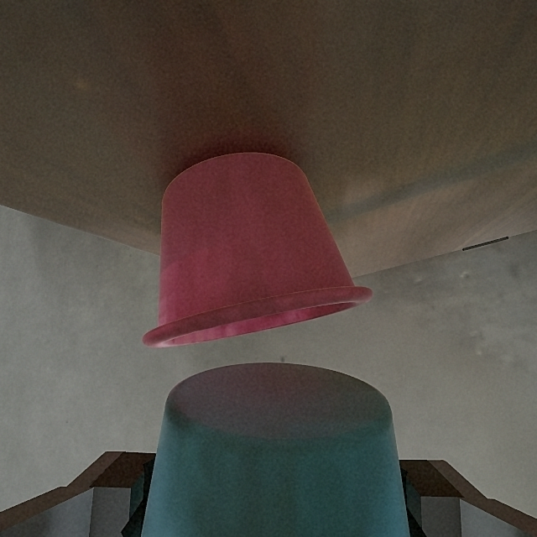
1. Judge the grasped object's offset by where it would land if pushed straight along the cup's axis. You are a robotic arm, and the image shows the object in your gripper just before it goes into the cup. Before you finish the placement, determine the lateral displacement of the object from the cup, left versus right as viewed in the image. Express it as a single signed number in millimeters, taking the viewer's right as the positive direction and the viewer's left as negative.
+0.7 mm

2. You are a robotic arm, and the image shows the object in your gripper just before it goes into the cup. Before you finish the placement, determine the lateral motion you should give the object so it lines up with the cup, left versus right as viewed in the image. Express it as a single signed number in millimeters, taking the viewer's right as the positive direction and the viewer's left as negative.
-0.7 mm

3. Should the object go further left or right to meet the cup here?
left

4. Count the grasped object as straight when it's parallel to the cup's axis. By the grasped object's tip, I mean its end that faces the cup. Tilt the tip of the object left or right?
Left

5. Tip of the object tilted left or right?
Right

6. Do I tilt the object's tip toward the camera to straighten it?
No.

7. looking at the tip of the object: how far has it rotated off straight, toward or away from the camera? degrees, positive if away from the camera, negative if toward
-10.1°

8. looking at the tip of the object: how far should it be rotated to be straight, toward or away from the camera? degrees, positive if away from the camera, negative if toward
+10.1°
